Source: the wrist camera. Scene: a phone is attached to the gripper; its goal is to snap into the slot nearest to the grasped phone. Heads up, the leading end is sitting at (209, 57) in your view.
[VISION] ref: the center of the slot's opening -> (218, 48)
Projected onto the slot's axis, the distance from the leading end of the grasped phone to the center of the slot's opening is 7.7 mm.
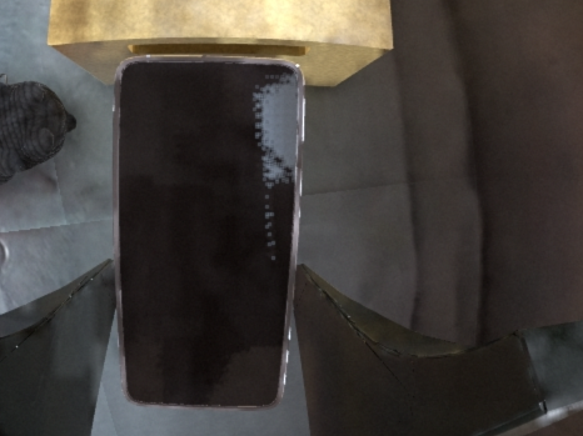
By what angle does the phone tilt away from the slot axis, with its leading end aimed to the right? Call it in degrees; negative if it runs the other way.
+1
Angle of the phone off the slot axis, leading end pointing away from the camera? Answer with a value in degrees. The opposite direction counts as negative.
-3
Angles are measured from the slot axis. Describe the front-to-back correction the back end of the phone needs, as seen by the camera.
Leaning toward the camera
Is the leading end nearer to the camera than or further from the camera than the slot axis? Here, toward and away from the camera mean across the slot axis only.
nearer
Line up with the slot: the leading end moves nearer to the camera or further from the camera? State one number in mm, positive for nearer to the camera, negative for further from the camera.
-13.8
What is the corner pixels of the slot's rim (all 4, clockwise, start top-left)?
(126, 45), (311, 47), (303, 56), (133, 54)
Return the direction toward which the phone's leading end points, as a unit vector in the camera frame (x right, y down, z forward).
[0.03, -0.99, -0.17]
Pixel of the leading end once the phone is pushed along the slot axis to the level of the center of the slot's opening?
(210, 37)
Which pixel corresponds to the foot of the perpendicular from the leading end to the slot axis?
(218, 67)
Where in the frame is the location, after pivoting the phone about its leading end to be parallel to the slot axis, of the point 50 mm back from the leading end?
(208, 196)
